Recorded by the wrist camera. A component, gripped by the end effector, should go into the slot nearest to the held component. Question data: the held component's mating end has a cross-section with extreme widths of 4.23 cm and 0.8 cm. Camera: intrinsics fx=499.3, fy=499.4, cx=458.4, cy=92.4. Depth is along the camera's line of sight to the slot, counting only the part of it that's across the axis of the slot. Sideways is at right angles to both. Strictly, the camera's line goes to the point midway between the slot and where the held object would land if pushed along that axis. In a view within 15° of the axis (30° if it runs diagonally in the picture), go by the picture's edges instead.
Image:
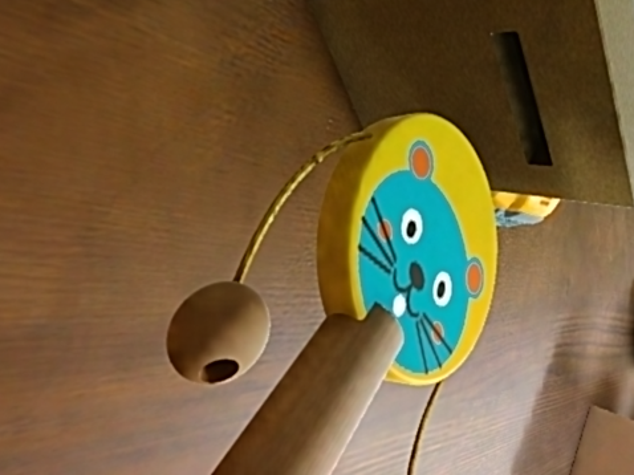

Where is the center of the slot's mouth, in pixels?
(522, 102)
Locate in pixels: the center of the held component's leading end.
(468, 166)
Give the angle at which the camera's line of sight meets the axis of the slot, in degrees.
40
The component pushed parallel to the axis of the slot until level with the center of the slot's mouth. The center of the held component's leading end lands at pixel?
(517, 109)
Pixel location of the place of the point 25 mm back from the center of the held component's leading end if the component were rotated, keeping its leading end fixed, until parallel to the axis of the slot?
(409, 236)
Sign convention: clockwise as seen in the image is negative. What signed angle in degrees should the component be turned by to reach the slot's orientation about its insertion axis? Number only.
-5
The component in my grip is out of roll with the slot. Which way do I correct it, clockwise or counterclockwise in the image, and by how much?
Clockwise, by 5°.
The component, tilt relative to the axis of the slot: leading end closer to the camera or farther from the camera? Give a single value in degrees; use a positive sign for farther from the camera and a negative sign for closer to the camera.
7
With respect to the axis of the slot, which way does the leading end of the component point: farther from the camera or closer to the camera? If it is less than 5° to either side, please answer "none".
Farther
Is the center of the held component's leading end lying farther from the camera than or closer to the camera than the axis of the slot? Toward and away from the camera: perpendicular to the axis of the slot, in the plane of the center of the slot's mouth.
Farther
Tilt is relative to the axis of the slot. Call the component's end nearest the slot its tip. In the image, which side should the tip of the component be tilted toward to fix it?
Right
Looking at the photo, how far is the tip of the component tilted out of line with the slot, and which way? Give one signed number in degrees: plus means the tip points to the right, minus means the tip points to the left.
-5°
